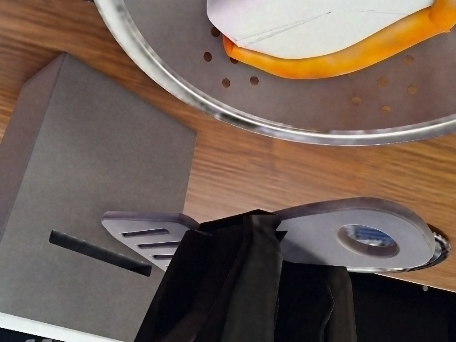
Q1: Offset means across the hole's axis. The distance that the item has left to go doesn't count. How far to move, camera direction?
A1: 6.0 mm toward the camera.
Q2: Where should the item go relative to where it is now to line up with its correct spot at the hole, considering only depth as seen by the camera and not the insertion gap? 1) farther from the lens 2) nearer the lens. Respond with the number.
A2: 2
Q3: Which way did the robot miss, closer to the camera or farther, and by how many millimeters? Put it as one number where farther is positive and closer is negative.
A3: +6.0 mm
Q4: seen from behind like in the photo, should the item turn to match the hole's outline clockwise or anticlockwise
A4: anticlockwise
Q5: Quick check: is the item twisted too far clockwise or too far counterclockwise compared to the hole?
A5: clockwise
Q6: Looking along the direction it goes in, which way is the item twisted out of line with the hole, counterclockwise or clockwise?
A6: It's twisted 13° clockwise out of line.
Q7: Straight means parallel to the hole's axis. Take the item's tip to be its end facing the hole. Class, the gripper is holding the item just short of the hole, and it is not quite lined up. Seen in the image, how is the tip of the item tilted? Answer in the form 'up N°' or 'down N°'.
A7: up 5°
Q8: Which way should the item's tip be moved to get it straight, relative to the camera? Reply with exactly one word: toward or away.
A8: toward
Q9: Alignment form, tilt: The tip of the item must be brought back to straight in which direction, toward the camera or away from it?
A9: The tip must be brought back 3° toward the camera.
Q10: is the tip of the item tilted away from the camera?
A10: yes
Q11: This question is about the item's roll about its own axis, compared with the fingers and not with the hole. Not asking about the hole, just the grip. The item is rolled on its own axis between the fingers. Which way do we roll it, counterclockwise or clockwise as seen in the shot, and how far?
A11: Counterclockwise, 9°
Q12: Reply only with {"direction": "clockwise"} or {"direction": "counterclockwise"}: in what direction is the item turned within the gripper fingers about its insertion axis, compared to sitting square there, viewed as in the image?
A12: {"direction": "clockwise"}
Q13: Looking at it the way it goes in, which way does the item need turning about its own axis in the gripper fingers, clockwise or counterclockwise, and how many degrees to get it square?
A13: 9° counterclockwise
